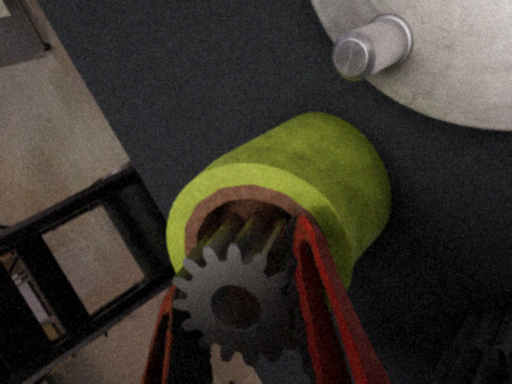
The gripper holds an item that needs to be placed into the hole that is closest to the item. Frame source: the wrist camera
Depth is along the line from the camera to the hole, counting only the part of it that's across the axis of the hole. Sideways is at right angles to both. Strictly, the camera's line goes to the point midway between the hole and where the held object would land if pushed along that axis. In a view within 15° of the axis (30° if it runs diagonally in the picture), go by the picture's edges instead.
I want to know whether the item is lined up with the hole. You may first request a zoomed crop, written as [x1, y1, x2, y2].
[130, 154, 360, 384]
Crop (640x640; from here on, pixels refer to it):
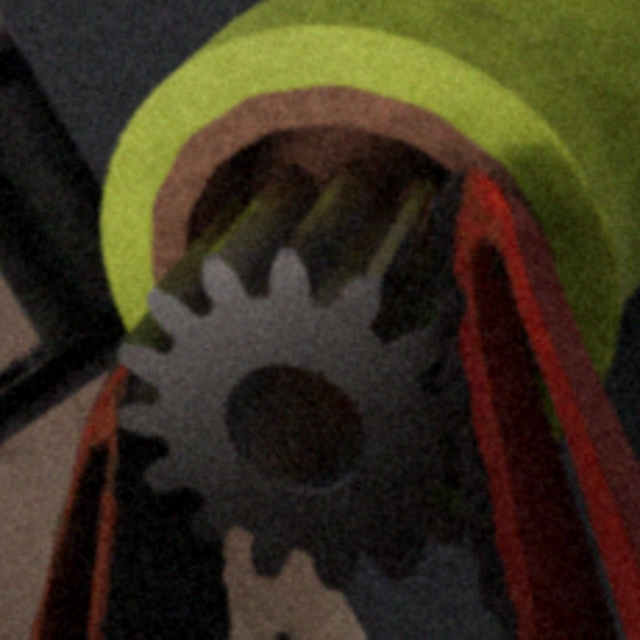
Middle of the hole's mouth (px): (345, 282)
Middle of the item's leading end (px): (360, 312)
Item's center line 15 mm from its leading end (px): (324, 377)
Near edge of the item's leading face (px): (429, 177)
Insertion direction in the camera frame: [0.27, -0.38, 0.89]
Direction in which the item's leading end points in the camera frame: [0.28, -0.33, 0.90]
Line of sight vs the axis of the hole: 35°
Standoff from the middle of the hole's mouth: 1.6 mm
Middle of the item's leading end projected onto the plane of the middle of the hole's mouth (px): (363, 305)
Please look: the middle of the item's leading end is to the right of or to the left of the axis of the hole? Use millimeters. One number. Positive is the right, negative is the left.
+3.3
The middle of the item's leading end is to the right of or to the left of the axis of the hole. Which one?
Right
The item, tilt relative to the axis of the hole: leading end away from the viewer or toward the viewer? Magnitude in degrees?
2° away
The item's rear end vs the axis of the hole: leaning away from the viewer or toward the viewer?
Toward
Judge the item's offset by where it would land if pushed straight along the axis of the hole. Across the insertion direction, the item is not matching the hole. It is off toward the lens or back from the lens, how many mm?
Back from the lens, 1.9 mm.
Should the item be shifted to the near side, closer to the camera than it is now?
Yes
